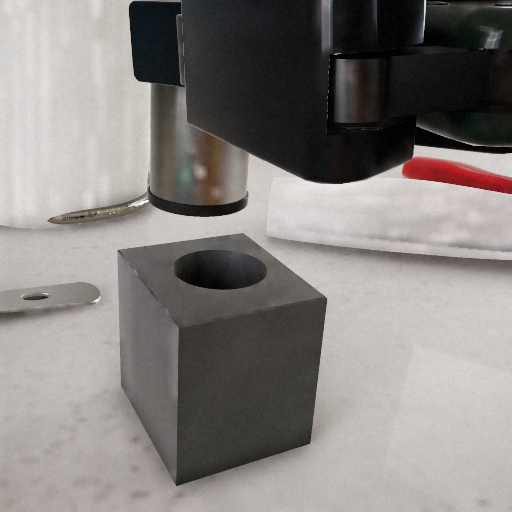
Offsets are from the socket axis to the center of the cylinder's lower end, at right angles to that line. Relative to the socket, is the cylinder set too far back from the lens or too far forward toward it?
Too far forward toward the lens, 6.2 mm.
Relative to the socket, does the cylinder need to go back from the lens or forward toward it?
Back from the lens, 6.2 mm.
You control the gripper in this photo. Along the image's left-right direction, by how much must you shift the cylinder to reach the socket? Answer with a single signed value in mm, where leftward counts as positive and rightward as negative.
-8.2 mm
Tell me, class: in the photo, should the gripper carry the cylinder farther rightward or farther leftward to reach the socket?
It should carry it farther rightward.
